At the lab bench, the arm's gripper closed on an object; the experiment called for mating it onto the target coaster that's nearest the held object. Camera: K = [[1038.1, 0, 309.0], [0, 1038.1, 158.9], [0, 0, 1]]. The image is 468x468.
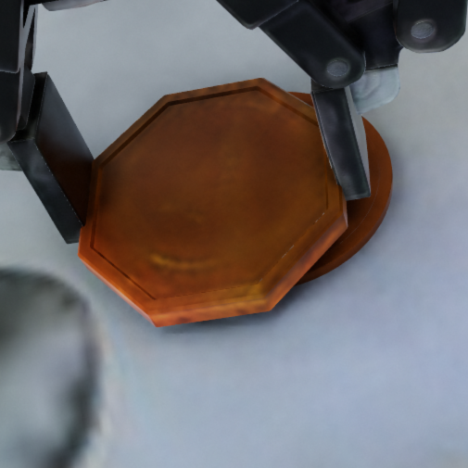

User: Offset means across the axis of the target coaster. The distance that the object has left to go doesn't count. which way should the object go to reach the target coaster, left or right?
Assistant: right
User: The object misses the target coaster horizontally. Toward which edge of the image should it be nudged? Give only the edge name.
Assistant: right
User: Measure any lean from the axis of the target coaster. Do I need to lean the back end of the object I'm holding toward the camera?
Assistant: No.
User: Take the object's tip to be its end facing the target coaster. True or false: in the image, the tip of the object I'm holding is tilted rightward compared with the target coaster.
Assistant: True
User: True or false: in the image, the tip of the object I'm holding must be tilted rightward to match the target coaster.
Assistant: False
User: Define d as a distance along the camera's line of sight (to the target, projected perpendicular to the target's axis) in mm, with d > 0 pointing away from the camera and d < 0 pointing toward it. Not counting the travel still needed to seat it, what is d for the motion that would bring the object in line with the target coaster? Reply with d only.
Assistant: 12.0
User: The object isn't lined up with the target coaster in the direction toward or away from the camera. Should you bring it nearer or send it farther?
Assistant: Farther
